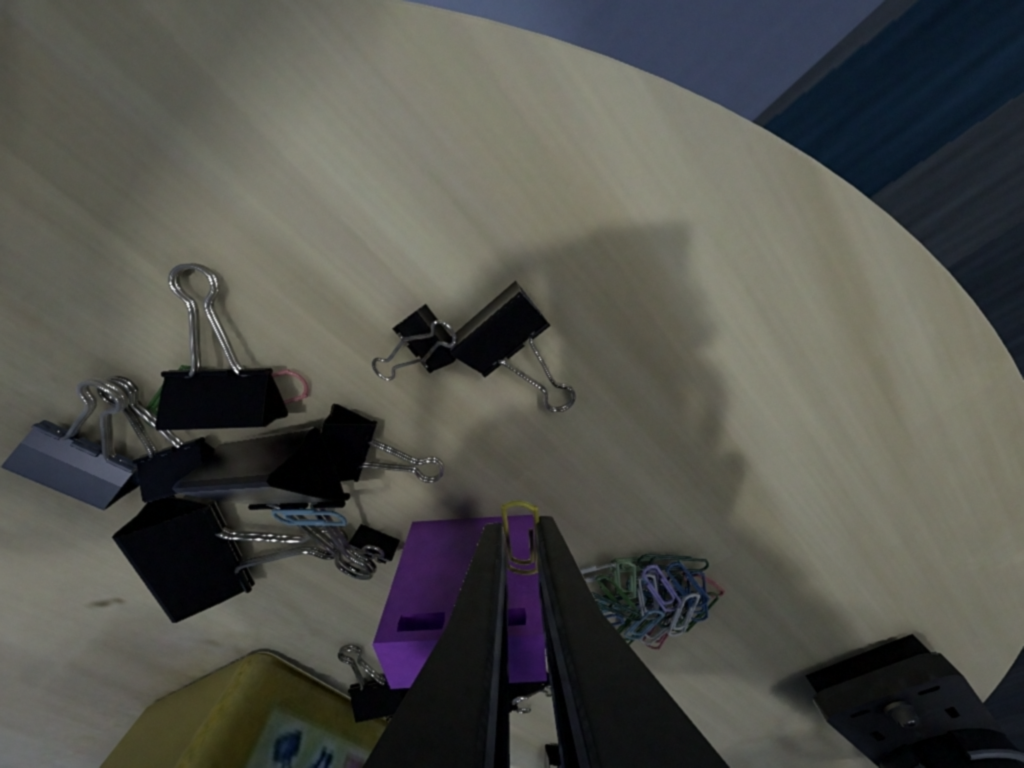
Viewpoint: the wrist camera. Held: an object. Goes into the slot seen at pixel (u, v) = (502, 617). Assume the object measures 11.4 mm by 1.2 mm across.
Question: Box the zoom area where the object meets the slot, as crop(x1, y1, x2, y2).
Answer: crop(390, 440, 640, 690)
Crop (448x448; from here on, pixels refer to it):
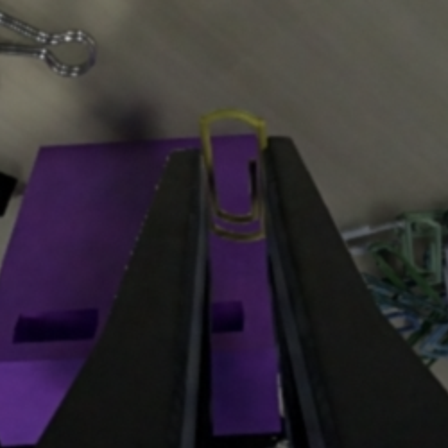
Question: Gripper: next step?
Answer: Tilt the object's back end 13° away from the viewer, pivoting on its leading end. Twist it 9° anticlockwise, as seen from its back end. Shift the object 8 mm to the left and 6 mm toward the viewer. Then slide it straight in.
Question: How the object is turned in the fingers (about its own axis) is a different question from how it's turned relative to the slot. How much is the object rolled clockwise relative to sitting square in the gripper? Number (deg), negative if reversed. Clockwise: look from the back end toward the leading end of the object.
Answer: +10
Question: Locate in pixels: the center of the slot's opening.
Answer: (202, 317)
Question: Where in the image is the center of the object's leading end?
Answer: (238, 238)
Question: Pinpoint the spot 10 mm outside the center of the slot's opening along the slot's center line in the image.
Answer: (197, 283)
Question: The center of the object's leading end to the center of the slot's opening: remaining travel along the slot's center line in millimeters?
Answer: 12 mm
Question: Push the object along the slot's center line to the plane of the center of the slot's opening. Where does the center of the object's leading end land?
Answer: (241, 281)
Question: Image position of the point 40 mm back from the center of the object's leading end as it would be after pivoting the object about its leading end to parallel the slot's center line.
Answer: (223, 67)
